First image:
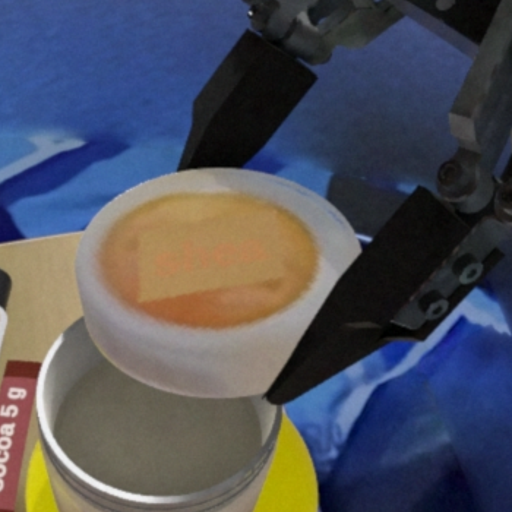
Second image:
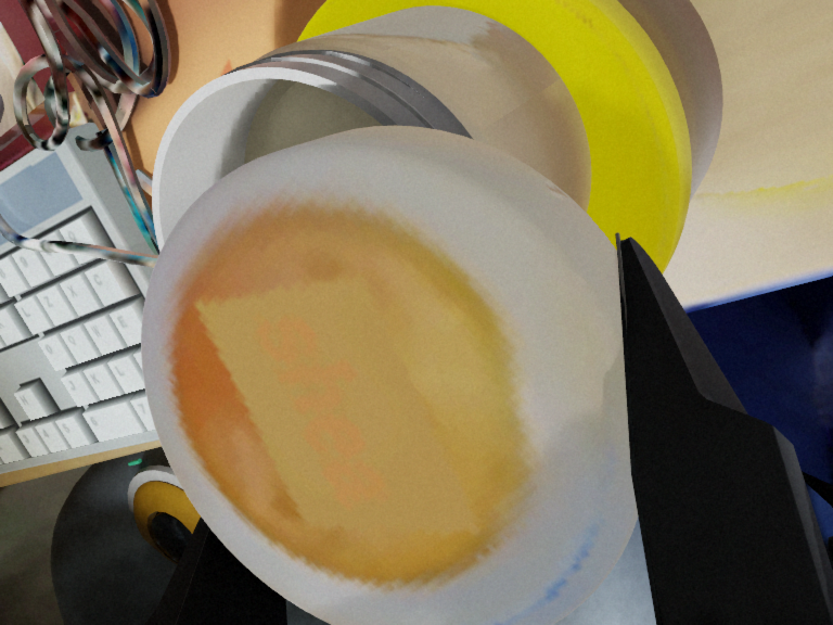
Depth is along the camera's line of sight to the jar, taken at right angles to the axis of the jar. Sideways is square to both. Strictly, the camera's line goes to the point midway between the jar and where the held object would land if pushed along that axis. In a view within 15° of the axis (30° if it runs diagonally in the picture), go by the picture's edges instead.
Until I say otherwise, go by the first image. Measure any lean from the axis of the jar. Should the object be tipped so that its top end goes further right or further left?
right
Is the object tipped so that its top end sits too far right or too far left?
left
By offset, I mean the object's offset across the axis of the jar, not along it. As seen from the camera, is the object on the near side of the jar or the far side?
far
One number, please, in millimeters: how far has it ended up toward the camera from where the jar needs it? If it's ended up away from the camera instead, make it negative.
-23.6 mm
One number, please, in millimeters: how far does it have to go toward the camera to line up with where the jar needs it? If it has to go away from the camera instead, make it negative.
+23.6 mm
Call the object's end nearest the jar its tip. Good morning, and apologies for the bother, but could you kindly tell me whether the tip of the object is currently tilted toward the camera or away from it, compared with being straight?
Toward
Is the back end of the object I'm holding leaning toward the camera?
No.
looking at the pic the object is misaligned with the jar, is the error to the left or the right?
to the right
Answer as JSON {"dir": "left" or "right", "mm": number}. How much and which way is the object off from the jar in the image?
{"dir": "right", "mm": 11.8}
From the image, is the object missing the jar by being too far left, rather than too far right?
No
